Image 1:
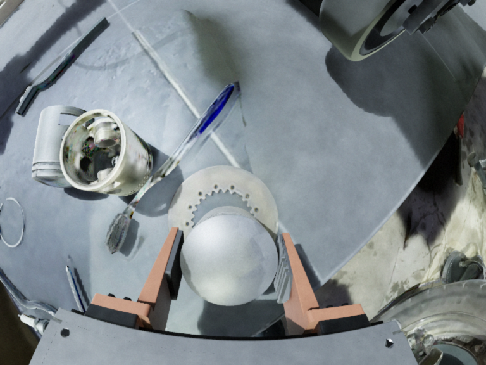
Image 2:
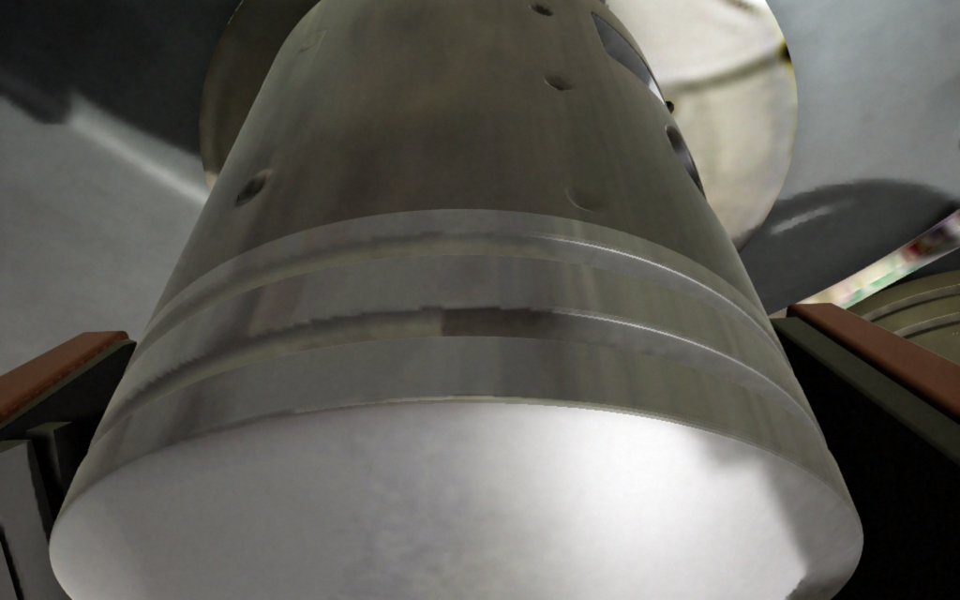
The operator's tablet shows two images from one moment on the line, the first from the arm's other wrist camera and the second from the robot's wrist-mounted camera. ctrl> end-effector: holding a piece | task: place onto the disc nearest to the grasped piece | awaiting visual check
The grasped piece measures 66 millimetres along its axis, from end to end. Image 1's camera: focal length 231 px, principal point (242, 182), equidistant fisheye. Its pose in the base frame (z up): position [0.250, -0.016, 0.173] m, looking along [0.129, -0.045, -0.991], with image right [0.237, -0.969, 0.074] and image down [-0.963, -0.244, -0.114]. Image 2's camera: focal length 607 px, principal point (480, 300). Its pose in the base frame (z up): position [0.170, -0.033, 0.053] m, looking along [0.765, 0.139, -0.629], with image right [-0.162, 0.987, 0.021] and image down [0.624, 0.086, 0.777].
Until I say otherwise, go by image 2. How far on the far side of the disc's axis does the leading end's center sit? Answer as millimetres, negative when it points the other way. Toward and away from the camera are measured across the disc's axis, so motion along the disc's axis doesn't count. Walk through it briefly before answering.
Leading end at (463, 167), disc at (497, 204)
Gap along the axis ≈ 8.3 mm
Pushed straight on, it lands at (462, 133)
Its miss has a component of 72.7 px nearer to the camera
Scale that way ≈ 4.85 px/mm
Offset = 72.7 / 4.85 = 15.0 mm
Answer: -15.0
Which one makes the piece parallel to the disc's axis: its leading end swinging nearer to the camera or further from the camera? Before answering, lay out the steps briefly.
Leading end at (463, 167)
50 mm back along its center line: (463, 488)
If it were straight, that would be at (465, 508)
The difference has a component of 17.6 px nearer to the camera
At about 4.14 px/mm, that's 17.6 / 4.14 = 4.3 mm
Its tail end leans asin(4.3 / 50) = 5° that way, so its leading end points further from the camera
Answer: nearer
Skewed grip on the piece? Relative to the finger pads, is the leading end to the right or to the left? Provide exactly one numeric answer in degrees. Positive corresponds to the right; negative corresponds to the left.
0
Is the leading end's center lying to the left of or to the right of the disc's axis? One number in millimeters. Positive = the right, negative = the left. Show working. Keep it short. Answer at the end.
Leading end at (463, 167), disc at (497, 204)
Gap along the axis ≈ 8.3 mm
Pushed straight on, it lands at (462, 133)
Its miss has a component of 32.0 px to the left
Scale that way ≈ 6.1 px/mm
Offset = 32.0 / 6.1 = 5.2 mm
Answer: -5.2
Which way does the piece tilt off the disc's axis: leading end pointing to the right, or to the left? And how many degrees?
0°
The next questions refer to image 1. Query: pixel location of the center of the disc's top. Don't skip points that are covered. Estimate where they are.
(223, 221)
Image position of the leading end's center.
(228, 240)
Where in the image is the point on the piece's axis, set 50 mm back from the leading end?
(228, 257)
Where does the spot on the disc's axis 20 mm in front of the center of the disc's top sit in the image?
(222, 222)
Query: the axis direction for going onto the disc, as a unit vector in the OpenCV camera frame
[-0.07, 0.11, 0.99]
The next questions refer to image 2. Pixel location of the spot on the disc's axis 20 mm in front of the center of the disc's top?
(502, 293)
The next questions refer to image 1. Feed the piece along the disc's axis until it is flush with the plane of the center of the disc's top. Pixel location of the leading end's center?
(228, 238)
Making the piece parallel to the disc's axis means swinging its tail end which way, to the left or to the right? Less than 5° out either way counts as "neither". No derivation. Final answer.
neither
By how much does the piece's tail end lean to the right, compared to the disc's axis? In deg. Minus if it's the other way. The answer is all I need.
0
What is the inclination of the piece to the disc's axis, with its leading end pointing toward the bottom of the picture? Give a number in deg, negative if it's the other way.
-5
